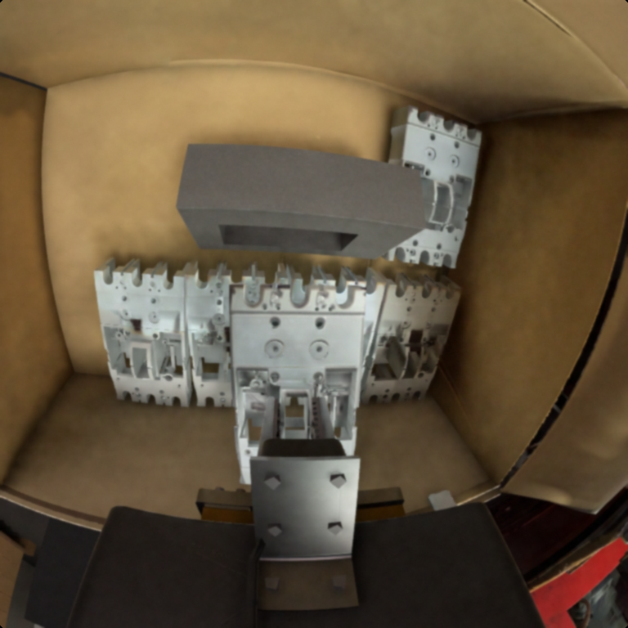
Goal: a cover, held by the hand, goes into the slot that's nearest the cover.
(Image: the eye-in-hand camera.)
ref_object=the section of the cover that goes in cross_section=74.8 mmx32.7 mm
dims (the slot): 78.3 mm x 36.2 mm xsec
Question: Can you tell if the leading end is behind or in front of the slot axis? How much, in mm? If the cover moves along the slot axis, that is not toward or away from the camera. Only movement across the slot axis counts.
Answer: 2.5 mm behind

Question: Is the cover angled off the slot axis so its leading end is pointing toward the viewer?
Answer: Yes

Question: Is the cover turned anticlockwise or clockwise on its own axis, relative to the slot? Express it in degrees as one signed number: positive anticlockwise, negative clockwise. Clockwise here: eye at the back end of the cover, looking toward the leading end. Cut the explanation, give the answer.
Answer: +7

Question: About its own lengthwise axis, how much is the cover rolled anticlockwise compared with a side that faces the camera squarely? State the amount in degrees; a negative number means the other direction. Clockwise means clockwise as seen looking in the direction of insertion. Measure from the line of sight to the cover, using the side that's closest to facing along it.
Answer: -1

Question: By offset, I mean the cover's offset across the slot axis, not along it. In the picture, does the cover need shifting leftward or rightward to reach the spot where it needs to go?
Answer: It needs shifting leftward.
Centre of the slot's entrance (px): x=286, y=238
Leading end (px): x=297, y=284
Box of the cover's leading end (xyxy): [229, 282, 366, 287]
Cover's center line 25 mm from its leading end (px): x=296, y=326
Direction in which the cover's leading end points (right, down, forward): [0.03, -0.99, -0.13]
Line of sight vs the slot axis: 72°
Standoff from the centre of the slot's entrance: 27.5 mm
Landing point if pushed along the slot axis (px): x=298, y=240
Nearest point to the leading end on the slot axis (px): x=285, y=283
